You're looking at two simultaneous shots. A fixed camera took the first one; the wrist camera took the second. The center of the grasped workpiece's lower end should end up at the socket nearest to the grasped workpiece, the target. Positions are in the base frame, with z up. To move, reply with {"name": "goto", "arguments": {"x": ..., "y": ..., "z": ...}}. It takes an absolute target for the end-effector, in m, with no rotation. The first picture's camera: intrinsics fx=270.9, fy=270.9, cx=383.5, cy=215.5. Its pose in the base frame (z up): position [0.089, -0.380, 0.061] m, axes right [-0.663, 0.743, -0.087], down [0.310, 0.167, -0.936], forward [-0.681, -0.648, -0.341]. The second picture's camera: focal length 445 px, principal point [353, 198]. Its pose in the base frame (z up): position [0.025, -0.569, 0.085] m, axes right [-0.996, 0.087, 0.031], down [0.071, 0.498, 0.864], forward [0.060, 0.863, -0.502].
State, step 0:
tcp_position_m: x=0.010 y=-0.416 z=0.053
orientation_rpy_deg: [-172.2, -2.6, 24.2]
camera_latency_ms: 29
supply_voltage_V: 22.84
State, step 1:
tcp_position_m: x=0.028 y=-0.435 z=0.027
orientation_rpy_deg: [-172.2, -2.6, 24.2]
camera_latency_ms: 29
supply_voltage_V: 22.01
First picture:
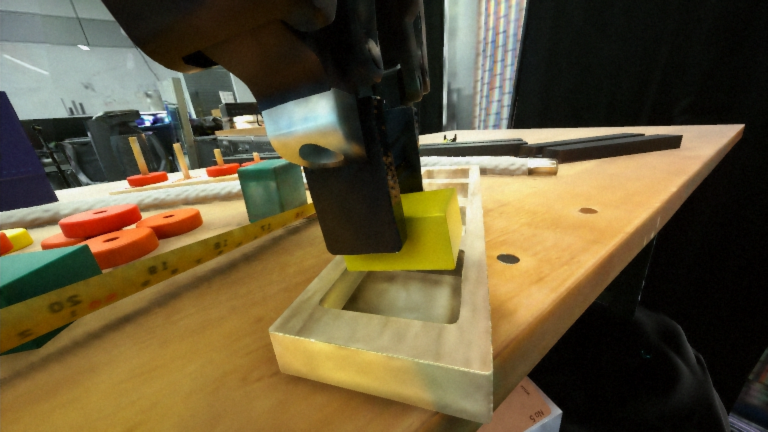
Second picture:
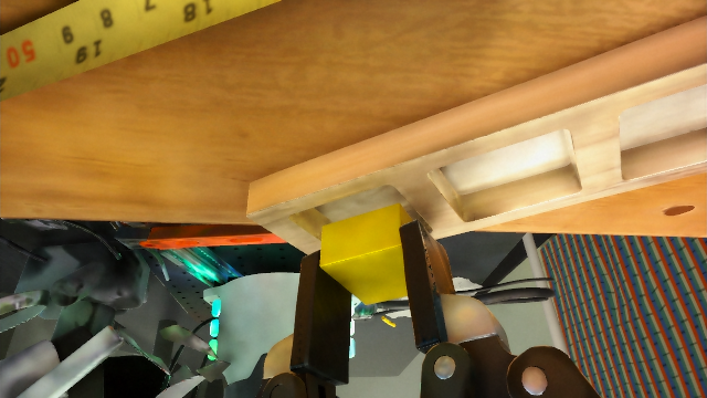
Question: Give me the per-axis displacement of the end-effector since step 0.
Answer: x=0.018 y=-0.019 z=-0.026

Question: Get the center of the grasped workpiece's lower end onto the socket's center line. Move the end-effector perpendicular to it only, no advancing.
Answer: {"name": "goto", "arguments": {"x": 0.034, "y": -0.435, "z": 0.027}}

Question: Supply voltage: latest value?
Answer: 22.01 V
